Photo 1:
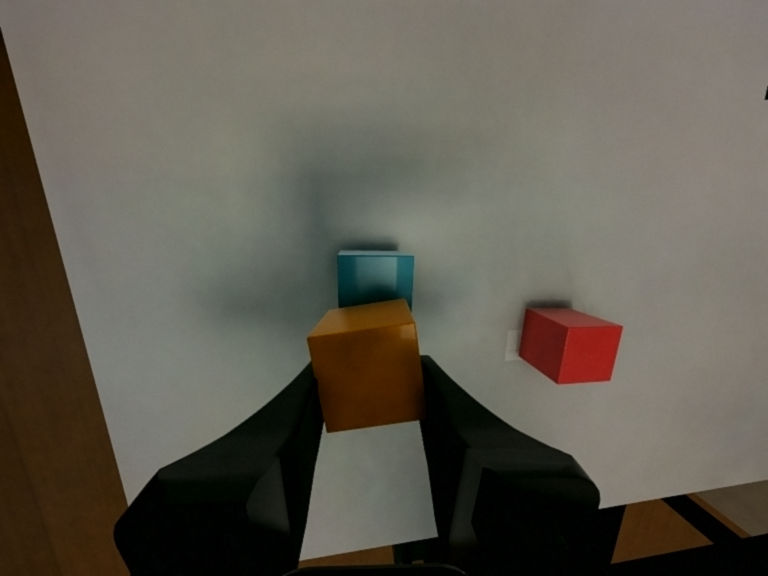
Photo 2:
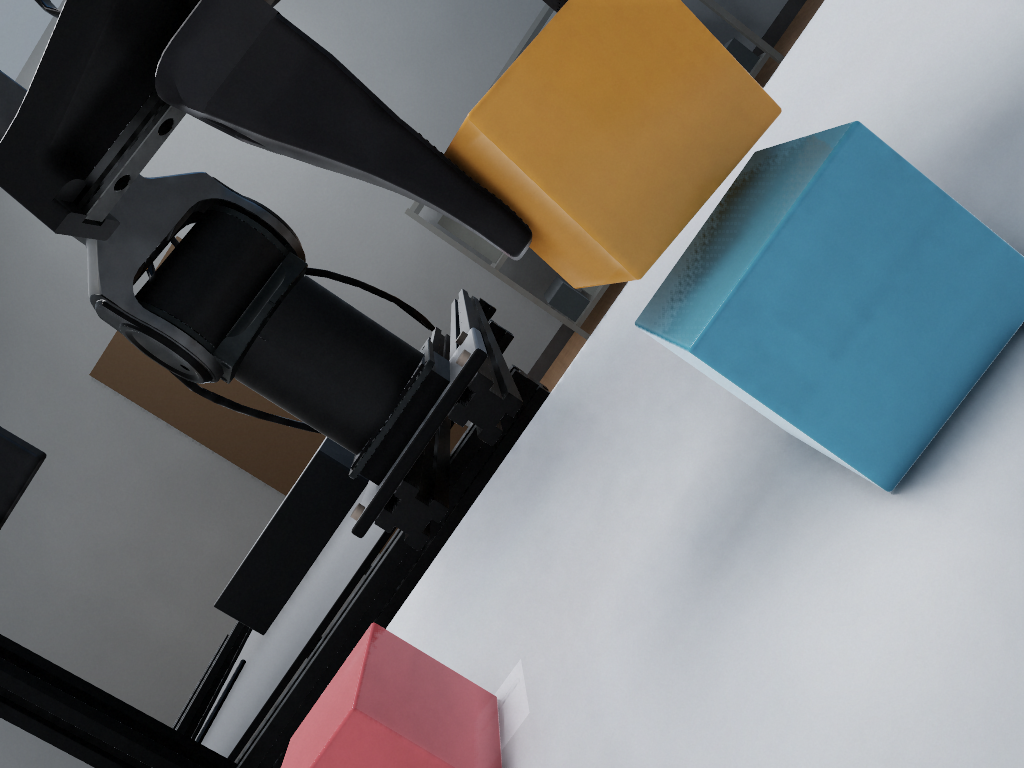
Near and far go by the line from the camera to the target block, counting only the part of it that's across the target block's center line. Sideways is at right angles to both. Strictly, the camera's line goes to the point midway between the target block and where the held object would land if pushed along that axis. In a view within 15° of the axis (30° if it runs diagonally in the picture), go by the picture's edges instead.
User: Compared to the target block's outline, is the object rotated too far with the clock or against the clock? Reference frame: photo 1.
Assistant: against
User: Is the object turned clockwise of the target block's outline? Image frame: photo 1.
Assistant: No.
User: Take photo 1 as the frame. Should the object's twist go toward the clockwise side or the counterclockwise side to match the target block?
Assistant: clockwise
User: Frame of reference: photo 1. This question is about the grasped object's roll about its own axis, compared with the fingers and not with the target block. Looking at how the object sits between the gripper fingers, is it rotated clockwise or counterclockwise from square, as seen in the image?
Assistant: Counterclockwise
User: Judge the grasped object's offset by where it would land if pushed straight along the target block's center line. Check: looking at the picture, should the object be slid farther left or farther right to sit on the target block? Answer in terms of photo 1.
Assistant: Farther right
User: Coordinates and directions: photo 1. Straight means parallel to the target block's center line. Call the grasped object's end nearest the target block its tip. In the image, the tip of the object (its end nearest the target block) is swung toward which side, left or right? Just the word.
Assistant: right
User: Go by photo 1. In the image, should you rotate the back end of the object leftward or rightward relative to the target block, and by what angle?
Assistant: Rightward, 7°
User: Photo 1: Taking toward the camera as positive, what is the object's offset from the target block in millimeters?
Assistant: -22.3 mm
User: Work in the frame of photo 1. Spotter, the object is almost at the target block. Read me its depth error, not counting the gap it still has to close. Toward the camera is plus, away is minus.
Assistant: -22.3 mm
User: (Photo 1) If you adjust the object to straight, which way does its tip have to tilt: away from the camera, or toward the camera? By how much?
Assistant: Toward the camera, 4 degrees
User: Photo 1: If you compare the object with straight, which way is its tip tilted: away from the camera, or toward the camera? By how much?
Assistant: Away from the camera, 4 degrees
